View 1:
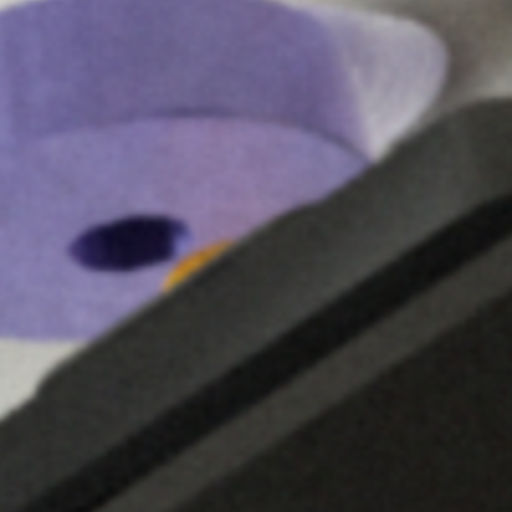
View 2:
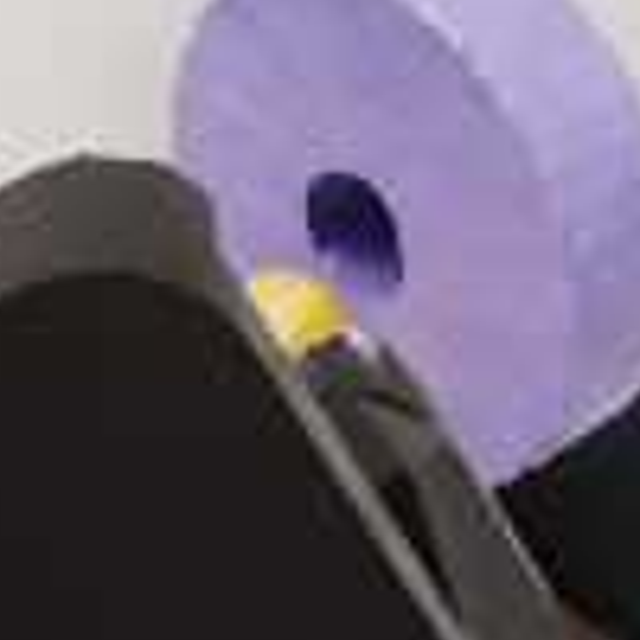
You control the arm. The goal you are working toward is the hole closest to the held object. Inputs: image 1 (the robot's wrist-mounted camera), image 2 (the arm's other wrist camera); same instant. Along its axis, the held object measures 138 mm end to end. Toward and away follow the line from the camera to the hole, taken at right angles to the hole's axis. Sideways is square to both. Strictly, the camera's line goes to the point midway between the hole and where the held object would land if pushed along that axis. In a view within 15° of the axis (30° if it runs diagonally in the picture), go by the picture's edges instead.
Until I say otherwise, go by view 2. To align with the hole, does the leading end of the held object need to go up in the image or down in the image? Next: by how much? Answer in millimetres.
Up, 4.8 mm

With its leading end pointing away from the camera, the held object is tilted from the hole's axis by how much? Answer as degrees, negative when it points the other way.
-10

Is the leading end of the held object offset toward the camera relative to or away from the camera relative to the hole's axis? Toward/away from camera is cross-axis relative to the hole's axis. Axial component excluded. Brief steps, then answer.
View 2: leading end at x=319, y=309, hole at x=353, y=236
View 1: leading end at x=206, y=263, hole at x=132, y=244
Let g be the gap along the axis, d the offset away from view 2's camera, and s the offset downward in view 2
s ≈ 4.8 mm
In view 2 it looks 5.9 mm out along the axis: 0.8 g + 0.6 d - 0.01 s = 5.9
In view 1 it looks 7.6 mm across the axis (right is positive): 0.68 d + 0.74 s = 7.6
Solving: g = 3.0 mm, d = 6.0 mm
Answer: Away
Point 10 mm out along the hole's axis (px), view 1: x=144, y=331
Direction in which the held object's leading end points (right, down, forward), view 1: [-0.44, -0.80, 0.41]
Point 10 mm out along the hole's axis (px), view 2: x=274, y=275
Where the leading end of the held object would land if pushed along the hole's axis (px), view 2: x=342, y=297
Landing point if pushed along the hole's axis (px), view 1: x=202, y=239
